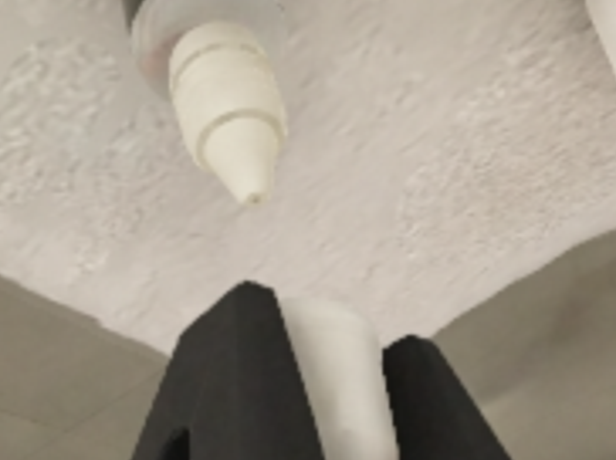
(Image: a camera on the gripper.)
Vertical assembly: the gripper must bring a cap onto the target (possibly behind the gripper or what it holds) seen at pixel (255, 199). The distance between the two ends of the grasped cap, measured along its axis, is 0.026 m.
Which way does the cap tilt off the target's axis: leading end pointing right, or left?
right

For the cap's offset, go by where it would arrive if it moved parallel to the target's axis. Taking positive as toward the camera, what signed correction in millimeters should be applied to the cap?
+5 mm

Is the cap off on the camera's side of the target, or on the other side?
the other side
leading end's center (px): [290, 346]
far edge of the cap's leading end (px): [301, 386]
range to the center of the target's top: 9.5 cm
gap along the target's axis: 18 mm
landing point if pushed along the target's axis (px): [260, 228]
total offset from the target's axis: 5 mm
